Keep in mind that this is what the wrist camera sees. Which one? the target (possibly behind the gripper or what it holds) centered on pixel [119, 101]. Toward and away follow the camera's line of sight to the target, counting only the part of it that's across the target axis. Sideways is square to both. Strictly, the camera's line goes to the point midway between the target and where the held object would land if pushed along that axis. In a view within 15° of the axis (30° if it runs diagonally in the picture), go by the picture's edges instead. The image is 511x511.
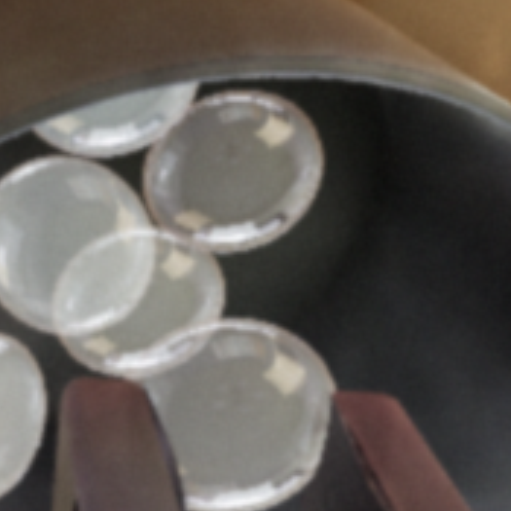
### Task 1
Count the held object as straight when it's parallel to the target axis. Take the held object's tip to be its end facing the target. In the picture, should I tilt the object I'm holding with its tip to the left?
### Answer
Yes
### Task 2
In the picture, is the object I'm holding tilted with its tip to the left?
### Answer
No
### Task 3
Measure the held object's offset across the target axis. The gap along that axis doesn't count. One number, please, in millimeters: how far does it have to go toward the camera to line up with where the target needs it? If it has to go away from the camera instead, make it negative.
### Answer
+9.7 mm
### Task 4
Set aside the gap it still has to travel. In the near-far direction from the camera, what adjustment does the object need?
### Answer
Move it nearer the camera.
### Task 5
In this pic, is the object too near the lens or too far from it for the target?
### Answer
Too far
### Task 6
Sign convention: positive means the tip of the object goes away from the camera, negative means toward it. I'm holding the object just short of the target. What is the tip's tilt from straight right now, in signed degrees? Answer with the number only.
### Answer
9.5
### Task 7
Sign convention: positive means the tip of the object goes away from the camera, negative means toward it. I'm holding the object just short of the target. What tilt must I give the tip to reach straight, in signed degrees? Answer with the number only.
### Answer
-9.5
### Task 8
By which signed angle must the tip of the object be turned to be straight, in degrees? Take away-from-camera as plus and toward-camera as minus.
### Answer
-9.5°
